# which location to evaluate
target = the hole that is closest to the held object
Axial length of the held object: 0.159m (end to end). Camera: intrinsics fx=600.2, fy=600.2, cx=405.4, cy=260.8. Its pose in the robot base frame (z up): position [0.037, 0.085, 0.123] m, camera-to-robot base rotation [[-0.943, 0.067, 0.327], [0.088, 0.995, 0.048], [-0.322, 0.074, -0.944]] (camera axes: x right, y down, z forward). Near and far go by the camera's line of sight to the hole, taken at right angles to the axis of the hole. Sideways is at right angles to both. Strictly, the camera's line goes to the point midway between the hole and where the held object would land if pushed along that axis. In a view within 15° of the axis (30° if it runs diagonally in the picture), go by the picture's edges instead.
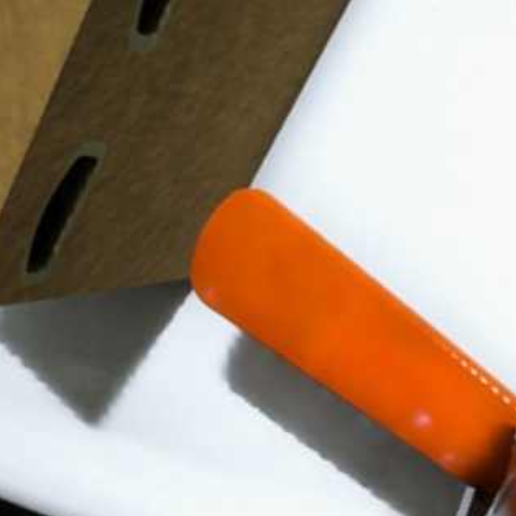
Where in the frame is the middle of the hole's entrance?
(57, 216)
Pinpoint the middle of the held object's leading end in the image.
(207, 229)
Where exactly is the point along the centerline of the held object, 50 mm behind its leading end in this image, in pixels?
(443, 405)
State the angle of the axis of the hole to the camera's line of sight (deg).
51°
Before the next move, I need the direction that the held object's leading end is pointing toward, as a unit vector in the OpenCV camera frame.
[-0.80, -0.56, 0.21]
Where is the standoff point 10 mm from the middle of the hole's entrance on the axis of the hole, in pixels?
(97, 249)
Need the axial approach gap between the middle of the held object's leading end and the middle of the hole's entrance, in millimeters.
19.5 mm
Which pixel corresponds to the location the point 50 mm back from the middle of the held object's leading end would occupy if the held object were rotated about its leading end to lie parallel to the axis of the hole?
(439, 410)
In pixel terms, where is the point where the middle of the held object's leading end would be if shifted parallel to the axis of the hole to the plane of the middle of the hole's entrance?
(129, 168)
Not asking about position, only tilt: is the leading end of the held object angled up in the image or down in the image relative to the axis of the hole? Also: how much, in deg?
down, 1°
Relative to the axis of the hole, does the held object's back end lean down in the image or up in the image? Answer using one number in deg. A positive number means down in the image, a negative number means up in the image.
-1
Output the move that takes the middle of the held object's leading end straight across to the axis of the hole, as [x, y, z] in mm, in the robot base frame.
[6.4, 7.9, 10.5]
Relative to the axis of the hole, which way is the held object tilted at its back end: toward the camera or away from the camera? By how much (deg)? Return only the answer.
0°
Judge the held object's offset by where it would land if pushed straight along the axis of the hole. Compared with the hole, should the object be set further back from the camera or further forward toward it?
Further forward
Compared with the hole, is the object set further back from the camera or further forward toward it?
Further back
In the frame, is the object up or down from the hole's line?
It's up from the line in the frame.
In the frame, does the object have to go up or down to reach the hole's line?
It has to go down in the frame.
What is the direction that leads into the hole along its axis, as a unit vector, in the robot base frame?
[0.78, -0.63, 0.00]
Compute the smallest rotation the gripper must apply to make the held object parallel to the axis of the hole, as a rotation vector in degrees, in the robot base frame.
[1, 1, -1]
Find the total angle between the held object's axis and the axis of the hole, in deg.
1°
